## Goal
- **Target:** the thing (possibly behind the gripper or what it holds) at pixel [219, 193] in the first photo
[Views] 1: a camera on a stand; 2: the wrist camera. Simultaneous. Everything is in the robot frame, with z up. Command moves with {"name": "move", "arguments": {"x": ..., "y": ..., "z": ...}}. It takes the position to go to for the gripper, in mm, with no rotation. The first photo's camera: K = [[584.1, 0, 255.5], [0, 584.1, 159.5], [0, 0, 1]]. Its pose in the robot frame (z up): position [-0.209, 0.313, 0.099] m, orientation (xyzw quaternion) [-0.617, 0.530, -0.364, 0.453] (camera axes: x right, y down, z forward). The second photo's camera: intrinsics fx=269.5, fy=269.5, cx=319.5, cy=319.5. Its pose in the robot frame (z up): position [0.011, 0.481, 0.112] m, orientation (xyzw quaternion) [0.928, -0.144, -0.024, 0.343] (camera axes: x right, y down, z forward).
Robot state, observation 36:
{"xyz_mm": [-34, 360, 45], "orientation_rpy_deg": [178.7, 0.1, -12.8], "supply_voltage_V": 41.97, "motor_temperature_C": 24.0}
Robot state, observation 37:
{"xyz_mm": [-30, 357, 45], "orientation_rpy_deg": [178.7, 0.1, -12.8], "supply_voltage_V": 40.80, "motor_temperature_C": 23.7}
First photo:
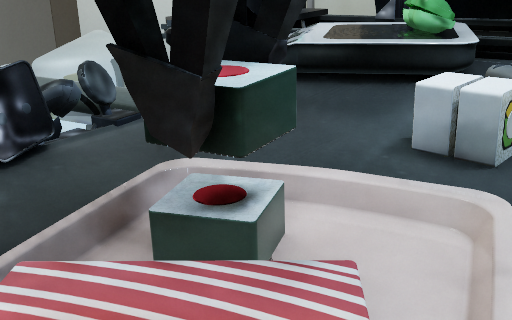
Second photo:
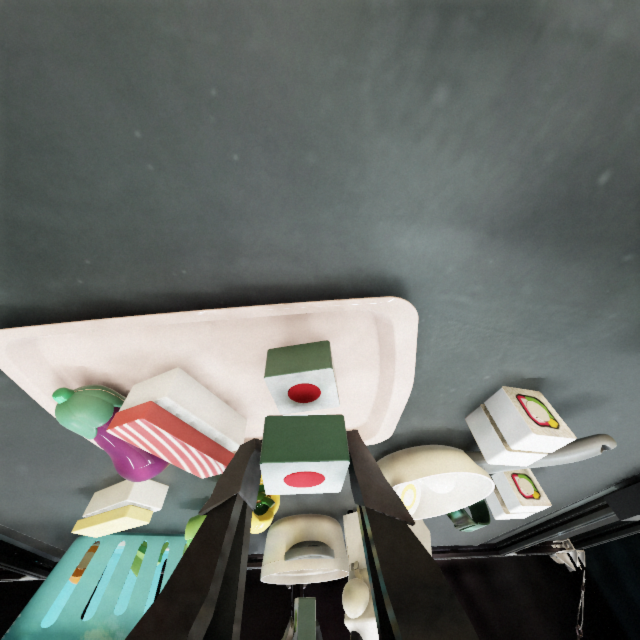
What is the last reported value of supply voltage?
40.80 V
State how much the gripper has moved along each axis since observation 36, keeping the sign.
[4, -3, 0]
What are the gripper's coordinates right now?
[-30, 357, 45]
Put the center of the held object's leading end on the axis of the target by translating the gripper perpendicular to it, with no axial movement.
{"name": "move", "arguments": {"x": -29, "y": 360, "z": 45}}
